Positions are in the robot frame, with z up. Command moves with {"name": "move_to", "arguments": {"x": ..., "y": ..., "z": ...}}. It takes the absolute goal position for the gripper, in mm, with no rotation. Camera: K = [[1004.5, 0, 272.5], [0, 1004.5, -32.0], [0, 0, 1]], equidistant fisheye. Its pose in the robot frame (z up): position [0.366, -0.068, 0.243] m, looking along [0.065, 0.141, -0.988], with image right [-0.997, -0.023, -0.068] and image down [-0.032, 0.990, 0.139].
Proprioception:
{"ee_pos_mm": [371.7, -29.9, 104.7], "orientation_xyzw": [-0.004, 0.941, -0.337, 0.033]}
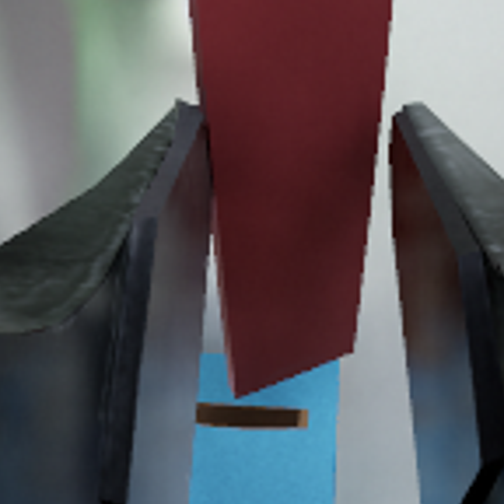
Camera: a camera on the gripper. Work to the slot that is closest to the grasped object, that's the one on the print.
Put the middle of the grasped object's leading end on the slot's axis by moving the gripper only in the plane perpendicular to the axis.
{"name": "move_to", "arguments": {"x": 384.6, "y": -31.4, "z": 101.5}}
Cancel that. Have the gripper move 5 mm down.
{"name": "move_to", "arguments": {"x": 371.7, "y": -29.9, "z": 99.7}}
